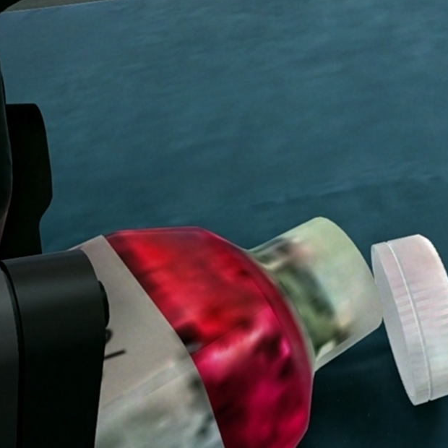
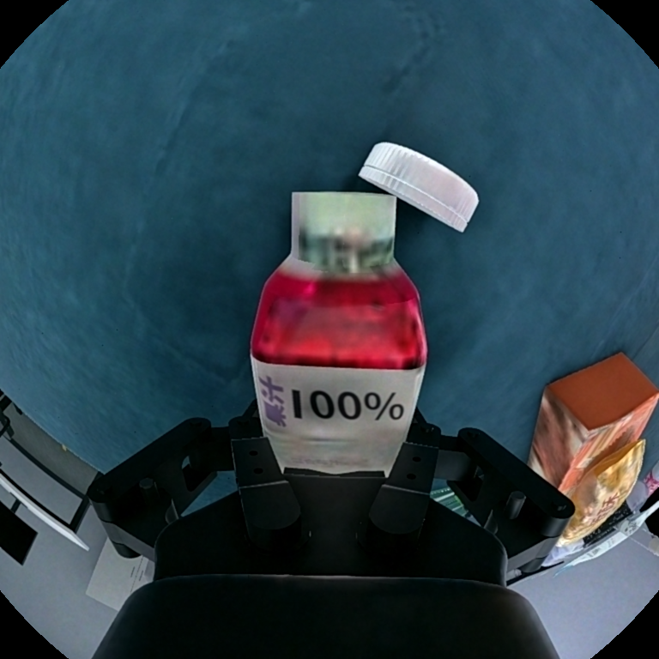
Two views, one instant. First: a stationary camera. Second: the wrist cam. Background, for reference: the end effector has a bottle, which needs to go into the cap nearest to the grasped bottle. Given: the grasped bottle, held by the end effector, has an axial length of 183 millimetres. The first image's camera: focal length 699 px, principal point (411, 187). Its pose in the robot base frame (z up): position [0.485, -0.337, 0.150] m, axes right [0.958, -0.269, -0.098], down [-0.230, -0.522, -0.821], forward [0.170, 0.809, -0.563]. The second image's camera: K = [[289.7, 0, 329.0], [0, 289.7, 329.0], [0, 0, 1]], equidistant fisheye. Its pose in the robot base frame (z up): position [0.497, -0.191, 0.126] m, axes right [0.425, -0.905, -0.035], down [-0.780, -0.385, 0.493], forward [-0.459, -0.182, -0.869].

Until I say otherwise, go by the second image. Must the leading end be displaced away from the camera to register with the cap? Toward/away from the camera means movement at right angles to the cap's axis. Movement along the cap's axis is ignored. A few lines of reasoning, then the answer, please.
The second image: leading end at (344, 191), cap at (411, 201)
The first image: leading end at (344, 273), cap at (393, 323)
Let g be the gap along the axis, d the offset away from the second image's camera, and s the offset to the right in the second image
s ≈ -21.0 mm
In the second image it looks 7.3 mm out along the axis: 1.0 g + 0.05 d = 7.3
In the first image it looks -15.9 mm across the axis (down is positive): 0.8 d + 0.6 s = -15.9
Solving: g = 7.5 mm, d = -4.1 mm
Answer: yes

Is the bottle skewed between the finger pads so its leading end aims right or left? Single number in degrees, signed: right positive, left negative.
0

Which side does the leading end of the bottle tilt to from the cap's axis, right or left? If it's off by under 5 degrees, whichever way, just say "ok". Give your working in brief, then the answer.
Leading end at (344, 191)
50 mm back along its center line: (339, 328)
If it were straight, that would be at (286, 315)
The difference has a component of 53.0 px right
At about 2.64 px/mm, that's 53.0 / 2.64 = 20.1 mm
Its rear end leans asin(20.1 / 50) = 24° that way, so its leading end points left
Answer: left

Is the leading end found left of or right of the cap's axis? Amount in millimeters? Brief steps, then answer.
Leading end at (344, 191), cap at (411, 201)
Gap along the axis ≈ 7.6 mm
Pushed straight in, it lands at (354, 171)
Its miss has a component of 64.7 px left
Scale that way ≈ 3.09 px/mm
Offset = 64.7 / 3.09 = 20.9 mm
Answer: left, 20.9 mm
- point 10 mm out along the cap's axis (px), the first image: (352, 334)
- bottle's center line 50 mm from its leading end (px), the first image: (166, 376)
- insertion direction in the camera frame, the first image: [0.96, -0.23, 0.17]
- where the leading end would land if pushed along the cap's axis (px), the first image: (372, 265)

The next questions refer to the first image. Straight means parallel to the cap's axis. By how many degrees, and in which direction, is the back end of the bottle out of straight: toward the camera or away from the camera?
18°, toward the camera

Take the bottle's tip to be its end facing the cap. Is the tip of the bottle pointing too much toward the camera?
No
